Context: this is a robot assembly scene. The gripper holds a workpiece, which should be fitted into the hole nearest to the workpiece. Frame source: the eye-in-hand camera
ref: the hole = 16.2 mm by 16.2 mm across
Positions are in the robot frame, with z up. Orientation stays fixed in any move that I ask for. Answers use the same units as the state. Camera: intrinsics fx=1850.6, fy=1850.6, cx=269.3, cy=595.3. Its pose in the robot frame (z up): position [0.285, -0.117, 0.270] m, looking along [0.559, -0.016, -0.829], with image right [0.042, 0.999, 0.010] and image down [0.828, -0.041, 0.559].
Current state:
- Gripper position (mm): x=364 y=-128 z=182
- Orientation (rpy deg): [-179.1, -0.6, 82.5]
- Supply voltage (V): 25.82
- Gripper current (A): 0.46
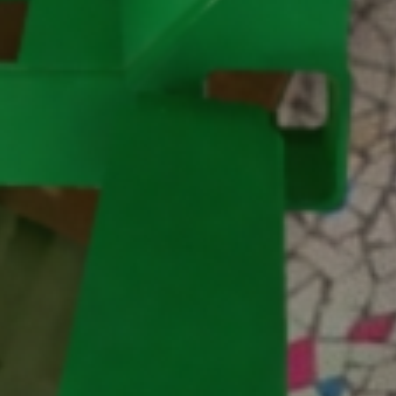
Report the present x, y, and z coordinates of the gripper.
x=364 y=-128 z=182
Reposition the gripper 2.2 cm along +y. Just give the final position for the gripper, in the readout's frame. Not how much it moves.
x=364 y=-106 z=182
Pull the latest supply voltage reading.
25.82 V
